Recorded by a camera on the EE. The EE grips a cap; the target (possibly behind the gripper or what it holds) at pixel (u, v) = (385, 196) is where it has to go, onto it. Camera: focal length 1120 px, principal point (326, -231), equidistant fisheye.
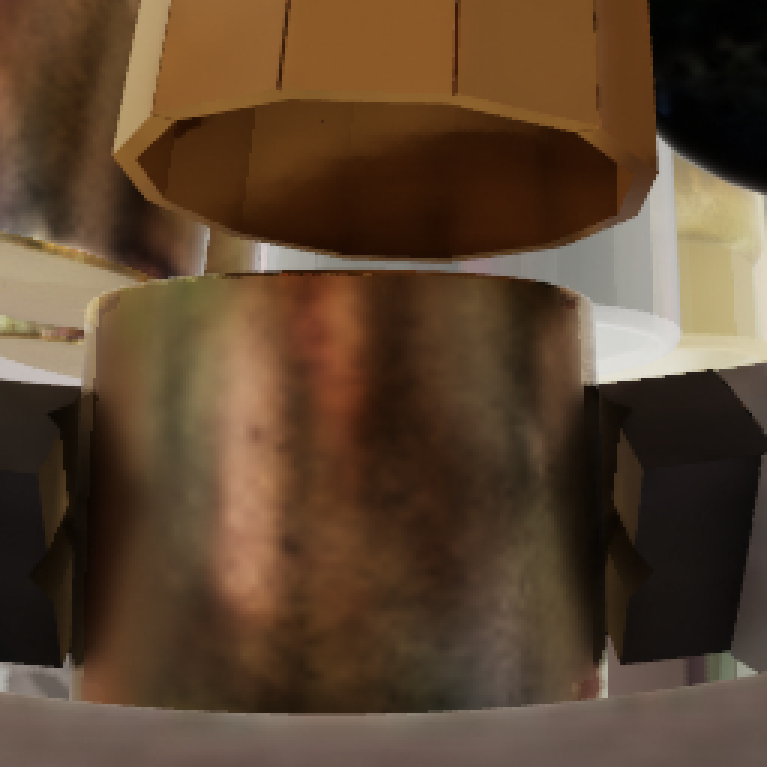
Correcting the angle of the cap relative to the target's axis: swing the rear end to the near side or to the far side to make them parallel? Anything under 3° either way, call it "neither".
neither
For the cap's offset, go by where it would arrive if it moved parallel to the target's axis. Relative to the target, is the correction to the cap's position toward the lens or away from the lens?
Toward the lens
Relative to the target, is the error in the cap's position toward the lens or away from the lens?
Away from the lens
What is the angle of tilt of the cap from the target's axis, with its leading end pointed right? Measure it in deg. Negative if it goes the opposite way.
-4
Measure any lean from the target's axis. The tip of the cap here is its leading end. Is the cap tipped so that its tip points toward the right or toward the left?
Its tip points toward the left.
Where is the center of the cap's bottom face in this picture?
(340, 321)
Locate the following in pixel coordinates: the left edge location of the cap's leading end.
(91, 314)
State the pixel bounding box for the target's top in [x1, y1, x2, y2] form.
[115, 92, 652, 263]
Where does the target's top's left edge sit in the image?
(117, 174)
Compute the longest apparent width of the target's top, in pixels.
537
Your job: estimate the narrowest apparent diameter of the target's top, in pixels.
170
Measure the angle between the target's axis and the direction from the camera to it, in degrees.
72
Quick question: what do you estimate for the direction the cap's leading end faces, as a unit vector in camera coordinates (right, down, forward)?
[0.00, -0.78, 0.62]
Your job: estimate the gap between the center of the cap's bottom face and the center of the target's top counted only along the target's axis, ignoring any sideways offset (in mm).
4.0
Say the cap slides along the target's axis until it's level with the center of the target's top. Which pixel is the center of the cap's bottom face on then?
(343, 275)
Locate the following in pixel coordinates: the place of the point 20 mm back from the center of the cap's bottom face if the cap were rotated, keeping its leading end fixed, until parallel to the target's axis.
(321, 565)
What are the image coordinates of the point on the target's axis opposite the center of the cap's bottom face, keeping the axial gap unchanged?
(381, 255)
